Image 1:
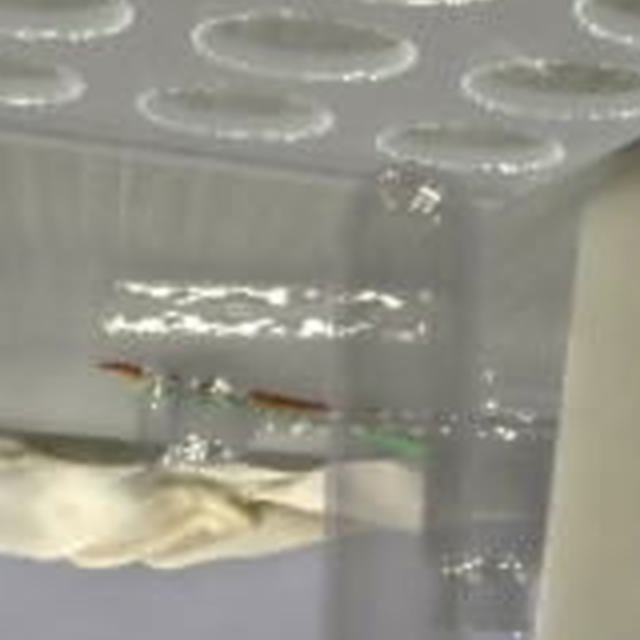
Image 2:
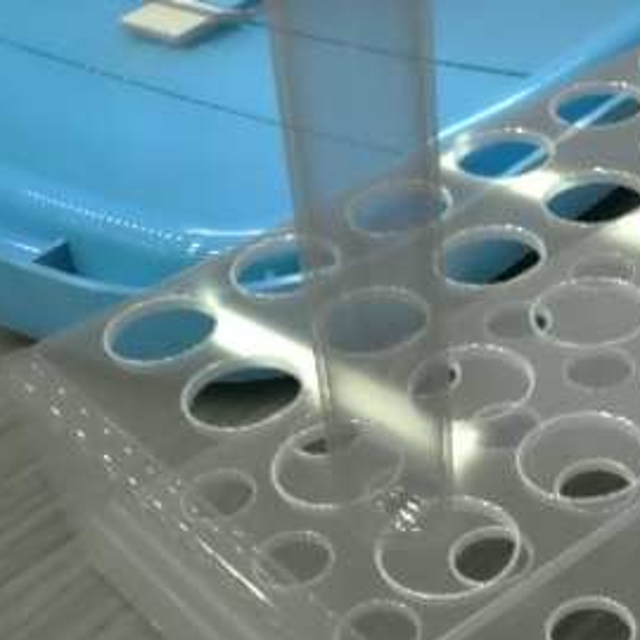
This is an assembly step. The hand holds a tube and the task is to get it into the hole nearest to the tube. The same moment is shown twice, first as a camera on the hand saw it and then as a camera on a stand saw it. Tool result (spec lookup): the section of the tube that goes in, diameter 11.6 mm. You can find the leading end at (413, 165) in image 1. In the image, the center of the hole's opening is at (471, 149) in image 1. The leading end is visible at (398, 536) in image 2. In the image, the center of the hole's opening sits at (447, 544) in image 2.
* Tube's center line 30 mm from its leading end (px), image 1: (399, 547)
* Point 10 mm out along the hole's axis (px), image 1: (462, 279)
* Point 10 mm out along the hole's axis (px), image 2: (435, 466)
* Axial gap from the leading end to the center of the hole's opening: 1.0 mm
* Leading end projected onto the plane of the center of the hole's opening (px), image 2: (400, 543)
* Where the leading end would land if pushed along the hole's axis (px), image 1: (414, 152)

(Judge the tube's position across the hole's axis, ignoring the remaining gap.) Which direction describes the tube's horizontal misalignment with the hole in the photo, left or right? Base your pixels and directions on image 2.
Left

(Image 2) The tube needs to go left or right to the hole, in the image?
Right

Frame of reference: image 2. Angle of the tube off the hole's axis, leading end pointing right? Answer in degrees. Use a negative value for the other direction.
-4

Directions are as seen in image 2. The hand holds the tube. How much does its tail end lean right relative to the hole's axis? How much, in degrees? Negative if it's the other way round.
+4

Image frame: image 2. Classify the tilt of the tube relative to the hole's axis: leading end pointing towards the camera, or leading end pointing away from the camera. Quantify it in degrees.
Towards, 3°

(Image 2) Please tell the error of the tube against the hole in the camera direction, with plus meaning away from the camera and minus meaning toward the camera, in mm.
+1.2 mm

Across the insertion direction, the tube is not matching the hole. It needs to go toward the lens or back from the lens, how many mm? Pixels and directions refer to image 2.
Toward the lens, 1.2 mm.
